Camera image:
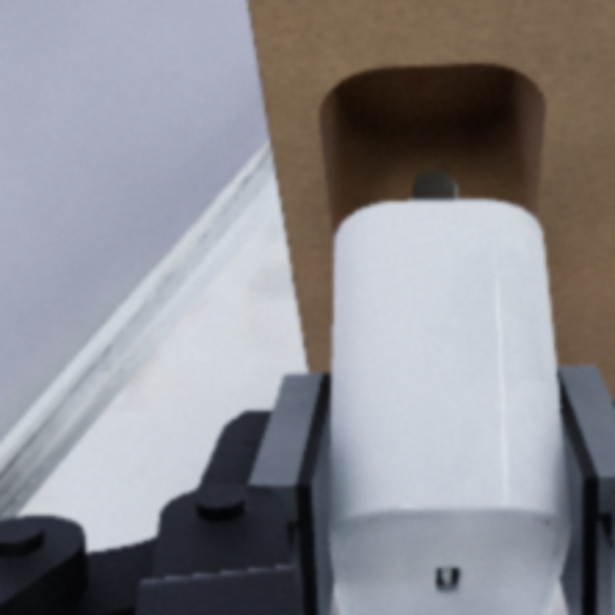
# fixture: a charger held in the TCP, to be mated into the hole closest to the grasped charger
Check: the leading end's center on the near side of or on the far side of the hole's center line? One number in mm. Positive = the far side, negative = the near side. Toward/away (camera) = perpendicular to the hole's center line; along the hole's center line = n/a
3.1

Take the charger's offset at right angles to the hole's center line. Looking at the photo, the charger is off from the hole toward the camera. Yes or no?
No

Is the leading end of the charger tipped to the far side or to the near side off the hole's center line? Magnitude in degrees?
3 degrees to the near side

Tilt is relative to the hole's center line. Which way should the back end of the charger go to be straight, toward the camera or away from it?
Toward the camera, by 3°.

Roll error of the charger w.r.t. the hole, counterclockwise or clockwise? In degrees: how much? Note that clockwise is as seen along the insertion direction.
1 degree clockwise

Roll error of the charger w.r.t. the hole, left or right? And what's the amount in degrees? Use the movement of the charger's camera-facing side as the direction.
1 degree right

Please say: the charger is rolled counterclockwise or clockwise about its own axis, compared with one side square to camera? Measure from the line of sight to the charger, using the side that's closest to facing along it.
Clockwise

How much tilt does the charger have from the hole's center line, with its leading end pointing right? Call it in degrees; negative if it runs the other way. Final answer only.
1

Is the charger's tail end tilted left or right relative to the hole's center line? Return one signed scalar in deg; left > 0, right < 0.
1

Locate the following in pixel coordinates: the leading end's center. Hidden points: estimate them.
x=433, y=200

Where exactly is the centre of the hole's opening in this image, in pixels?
x=433, y=182

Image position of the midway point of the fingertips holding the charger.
x=442, y=458

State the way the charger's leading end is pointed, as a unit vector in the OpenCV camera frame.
[-0.01, -0.81, 0.58]

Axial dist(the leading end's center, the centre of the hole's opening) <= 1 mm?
Yes

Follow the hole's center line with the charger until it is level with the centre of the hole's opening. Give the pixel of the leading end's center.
x=433, y=196
